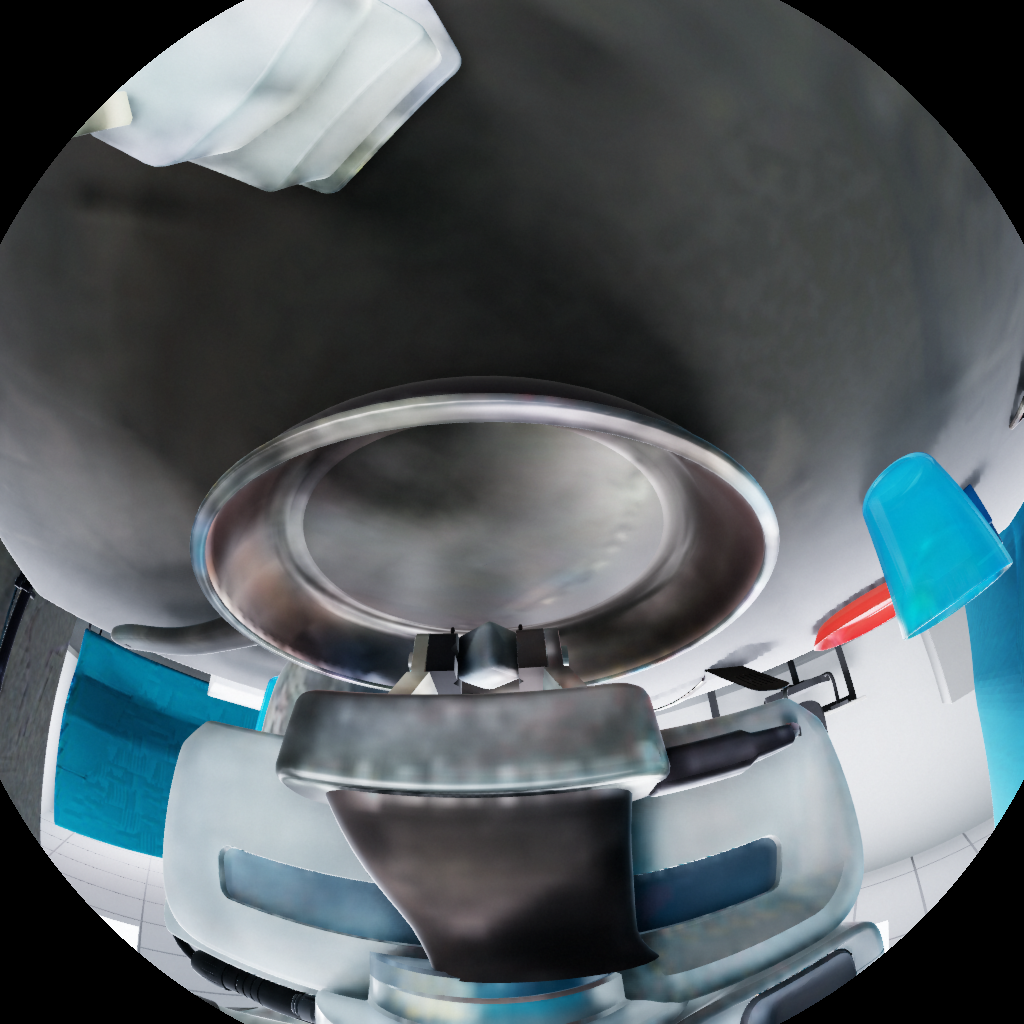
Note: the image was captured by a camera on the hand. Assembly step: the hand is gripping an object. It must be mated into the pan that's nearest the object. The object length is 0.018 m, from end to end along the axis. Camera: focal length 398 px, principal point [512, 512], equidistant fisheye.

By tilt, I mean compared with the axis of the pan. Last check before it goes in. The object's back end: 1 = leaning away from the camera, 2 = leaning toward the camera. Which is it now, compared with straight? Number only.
2

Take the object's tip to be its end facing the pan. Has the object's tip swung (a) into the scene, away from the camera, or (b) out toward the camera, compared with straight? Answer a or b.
a

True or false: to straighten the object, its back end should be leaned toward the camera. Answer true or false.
false

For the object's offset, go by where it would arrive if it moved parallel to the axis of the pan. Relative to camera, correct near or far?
Far

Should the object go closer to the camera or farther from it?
Farther

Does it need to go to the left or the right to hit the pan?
left

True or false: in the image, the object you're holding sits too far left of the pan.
False
